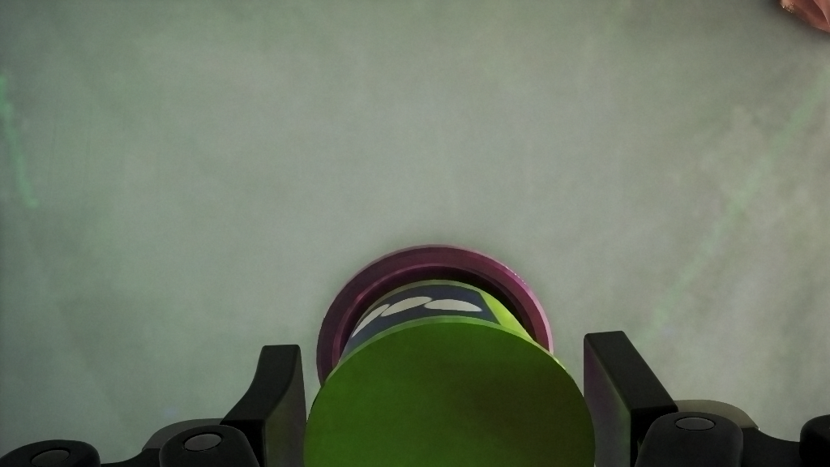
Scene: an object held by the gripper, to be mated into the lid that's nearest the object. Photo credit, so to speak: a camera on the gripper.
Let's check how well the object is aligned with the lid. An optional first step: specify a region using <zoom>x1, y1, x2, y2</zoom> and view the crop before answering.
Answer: <zoom>230, 97, 600, 467</zoom>
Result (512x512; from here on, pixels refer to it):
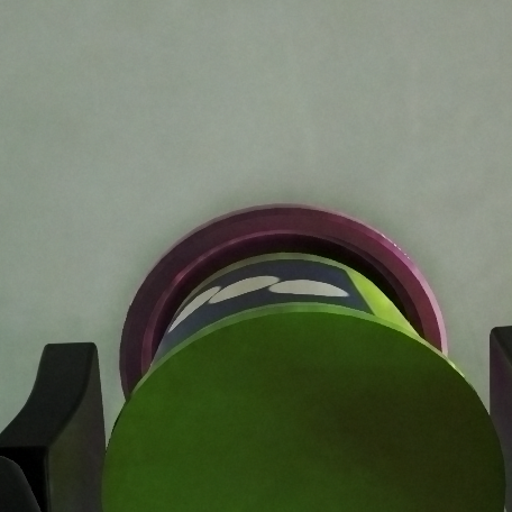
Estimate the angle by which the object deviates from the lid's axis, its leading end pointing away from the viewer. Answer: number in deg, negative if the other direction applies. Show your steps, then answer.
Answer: If it were straight, the object would be seen about 17° from end-on
It's seen about 20° from end-on
Its tail end leans 20 - 17 = 3° away from the viewer, so its leading end points toward the viewer
=> -3
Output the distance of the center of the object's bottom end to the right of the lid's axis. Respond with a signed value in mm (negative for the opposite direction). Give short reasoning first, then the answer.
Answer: Leading end at (285, 362), lid at (283, 361)
Gap along the axis ≈ 2.8 mm
Pushed straight in, it lands at (284, 357)
Its miss has a component of 1.9 px to the right
Scale that way ≈ 6.45 px/mm
Offset = 1.9 / 6.45 = 0.3 mm
=> 0.3
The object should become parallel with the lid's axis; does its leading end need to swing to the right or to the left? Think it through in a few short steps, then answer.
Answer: Leading end at (285, 362)
30 mm back along its center line: (287, 441)
If it were straight, that would be at (292, 428)
The difference has a component of 6.8 px to the left
At about 7.7 px/mm, that's 6.8 / 7.7 = 0.9 mm
Its tail end leans asin(0.9 / 30) = 2° that way, so its leading end points to the right
=> Left
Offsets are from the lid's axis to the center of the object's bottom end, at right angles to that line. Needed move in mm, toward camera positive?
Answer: -0.7 mm
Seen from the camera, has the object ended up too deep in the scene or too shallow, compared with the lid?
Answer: Too shallow
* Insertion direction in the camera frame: [-0.01, -0.15, 0.99]
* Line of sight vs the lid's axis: 17°
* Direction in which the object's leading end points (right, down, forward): [0.01, -0.21, 0.98]
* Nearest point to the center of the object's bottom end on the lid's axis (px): (283, 367)
